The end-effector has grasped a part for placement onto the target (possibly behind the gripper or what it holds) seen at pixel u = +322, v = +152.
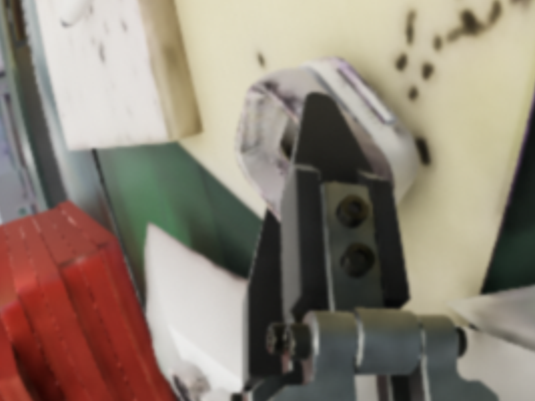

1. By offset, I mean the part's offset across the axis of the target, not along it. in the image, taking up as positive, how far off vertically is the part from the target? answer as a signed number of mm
-2 mm

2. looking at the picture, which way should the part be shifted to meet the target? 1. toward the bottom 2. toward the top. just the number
2

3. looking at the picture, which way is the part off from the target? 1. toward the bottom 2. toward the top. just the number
1

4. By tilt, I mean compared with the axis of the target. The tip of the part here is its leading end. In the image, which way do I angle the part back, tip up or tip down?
Tip down

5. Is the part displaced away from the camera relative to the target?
No

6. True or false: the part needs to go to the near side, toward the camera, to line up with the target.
False
